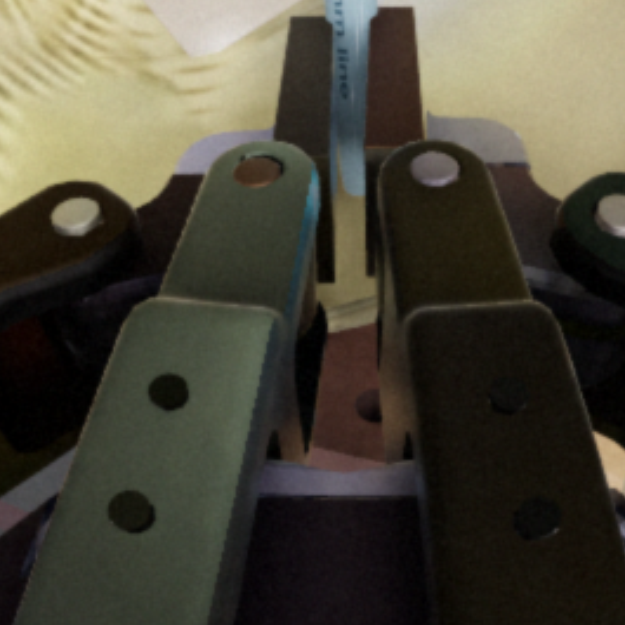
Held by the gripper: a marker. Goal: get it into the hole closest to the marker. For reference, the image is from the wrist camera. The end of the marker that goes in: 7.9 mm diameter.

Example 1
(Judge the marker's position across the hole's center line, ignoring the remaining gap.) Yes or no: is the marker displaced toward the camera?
Yes
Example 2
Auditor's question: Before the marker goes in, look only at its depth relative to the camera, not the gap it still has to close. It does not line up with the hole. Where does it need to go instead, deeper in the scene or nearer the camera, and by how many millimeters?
Deeper in the scene, 3 mm
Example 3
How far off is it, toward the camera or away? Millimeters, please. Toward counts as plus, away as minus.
+3 mm
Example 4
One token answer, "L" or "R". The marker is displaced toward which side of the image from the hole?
L
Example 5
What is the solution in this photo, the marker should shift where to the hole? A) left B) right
B
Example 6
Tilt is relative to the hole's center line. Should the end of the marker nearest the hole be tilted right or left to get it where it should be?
left
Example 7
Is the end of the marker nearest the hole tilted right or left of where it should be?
right
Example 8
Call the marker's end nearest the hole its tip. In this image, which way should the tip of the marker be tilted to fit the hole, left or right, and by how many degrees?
Left, 5.0 degrees
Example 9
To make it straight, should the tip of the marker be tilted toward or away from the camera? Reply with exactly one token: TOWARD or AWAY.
AWAY
